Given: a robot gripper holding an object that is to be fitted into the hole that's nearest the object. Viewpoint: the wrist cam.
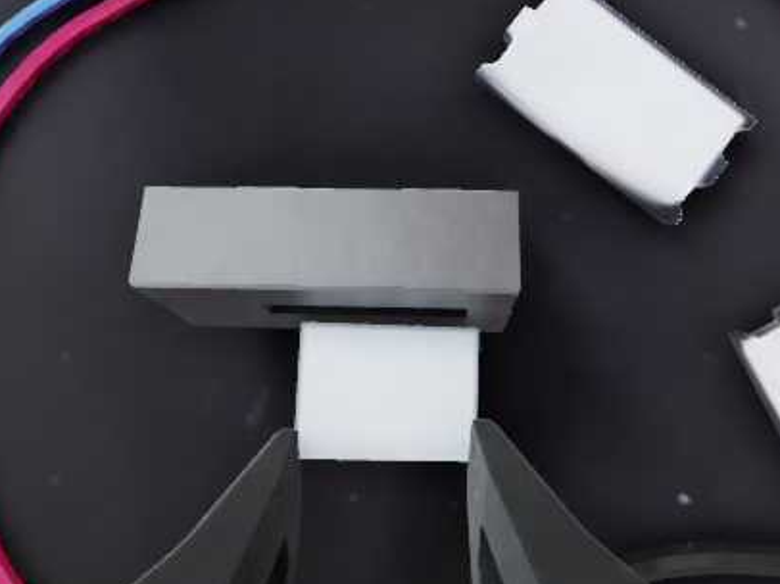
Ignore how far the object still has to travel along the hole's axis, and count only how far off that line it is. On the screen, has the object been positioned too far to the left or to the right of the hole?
It has been positioned too far to the right.

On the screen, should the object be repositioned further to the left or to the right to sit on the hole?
It should be repositioned further to the left.

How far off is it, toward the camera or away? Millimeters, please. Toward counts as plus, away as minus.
-2.2 mm

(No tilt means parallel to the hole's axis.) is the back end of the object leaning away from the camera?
yes

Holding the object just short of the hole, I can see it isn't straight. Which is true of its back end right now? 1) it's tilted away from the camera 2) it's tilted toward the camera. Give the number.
1

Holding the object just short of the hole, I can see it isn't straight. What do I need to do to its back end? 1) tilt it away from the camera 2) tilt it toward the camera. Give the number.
2
